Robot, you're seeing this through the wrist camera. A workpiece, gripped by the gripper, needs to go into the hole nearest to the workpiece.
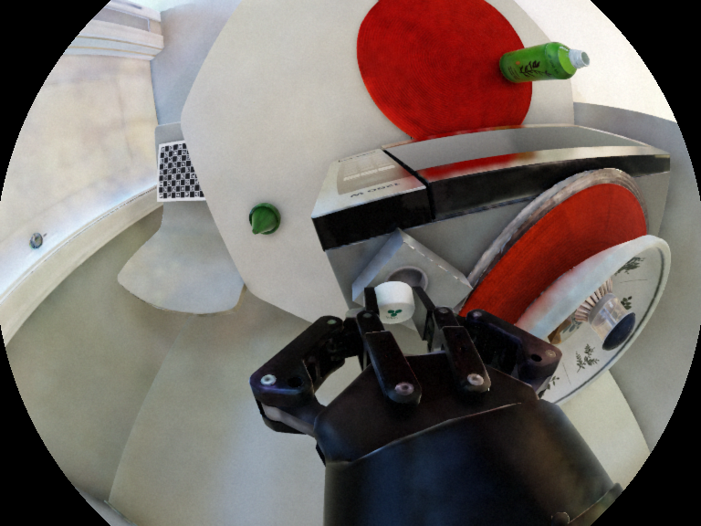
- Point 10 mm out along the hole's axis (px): (408, 293)
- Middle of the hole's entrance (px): (405, 285)
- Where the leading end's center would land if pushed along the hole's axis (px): (389, 285)
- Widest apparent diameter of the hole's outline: 41 px
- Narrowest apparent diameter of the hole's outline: 32 px
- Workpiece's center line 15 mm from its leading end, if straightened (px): (394, 307)

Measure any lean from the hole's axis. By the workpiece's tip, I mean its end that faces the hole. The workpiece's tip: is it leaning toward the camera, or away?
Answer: toward
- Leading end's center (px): (391, 293)
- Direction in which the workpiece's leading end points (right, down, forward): [-0.01, -0.74, 0.67]

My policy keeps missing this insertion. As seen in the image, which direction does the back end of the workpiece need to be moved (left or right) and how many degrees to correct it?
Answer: Right, 5 degrees

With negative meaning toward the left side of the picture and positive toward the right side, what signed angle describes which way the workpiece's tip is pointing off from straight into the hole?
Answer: +5°
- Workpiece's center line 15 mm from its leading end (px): (393, 311)
